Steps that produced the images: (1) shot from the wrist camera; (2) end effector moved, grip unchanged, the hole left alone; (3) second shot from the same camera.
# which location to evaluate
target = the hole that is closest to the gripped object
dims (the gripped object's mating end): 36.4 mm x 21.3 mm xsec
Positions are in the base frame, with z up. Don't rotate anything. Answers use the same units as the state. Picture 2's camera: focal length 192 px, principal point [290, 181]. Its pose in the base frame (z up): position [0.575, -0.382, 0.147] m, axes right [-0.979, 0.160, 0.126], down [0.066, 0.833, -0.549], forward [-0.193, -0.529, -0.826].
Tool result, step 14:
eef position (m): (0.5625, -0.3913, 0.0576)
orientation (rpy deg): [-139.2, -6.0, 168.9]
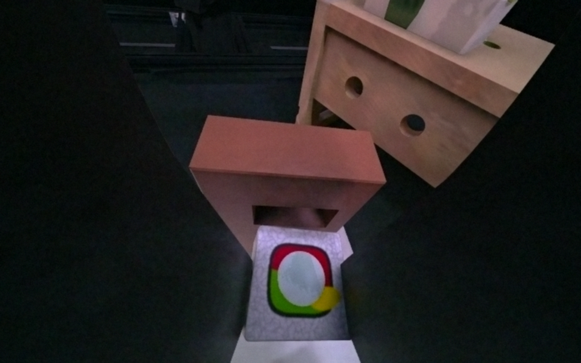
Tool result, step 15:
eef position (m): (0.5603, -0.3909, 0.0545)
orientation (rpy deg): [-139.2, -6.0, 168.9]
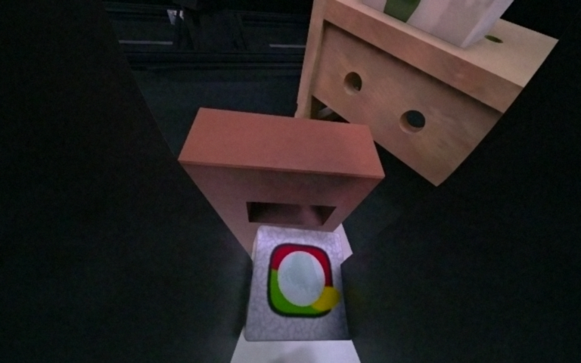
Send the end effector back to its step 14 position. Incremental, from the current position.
(0.0022, -0.0004, 0.0031)
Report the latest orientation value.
[-139.2, -6.0, 168.9]
